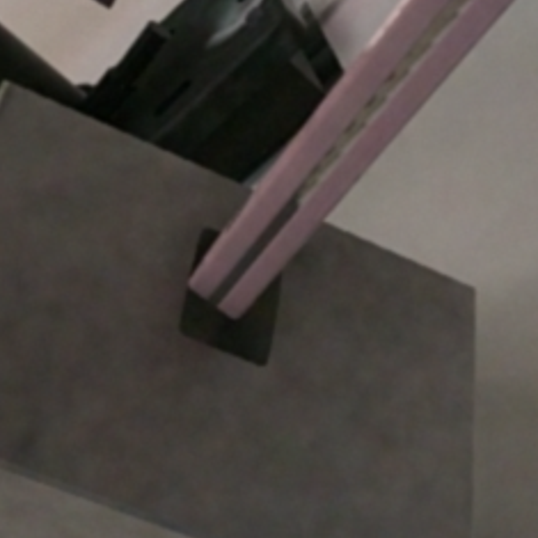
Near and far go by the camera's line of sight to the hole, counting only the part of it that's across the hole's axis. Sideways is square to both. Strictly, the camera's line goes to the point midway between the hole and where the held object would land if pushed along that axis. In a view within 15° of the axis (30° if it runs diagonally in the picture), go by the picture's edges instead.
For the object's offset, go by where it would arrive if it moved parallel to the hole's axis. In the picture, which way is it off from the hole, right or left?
left
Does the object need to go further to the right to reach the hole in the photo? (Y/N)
Y
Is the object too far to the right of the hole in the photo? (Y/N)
N
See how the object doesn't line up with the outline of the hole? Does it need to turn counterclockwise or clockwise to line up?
counterclockwise
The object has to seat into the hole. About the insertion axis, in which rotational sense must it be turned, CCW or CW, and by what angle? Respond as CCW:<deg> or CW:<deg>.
CCW:16.4
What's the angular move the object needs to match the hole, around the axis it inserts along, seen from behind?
16.4 degrees counterclockwise
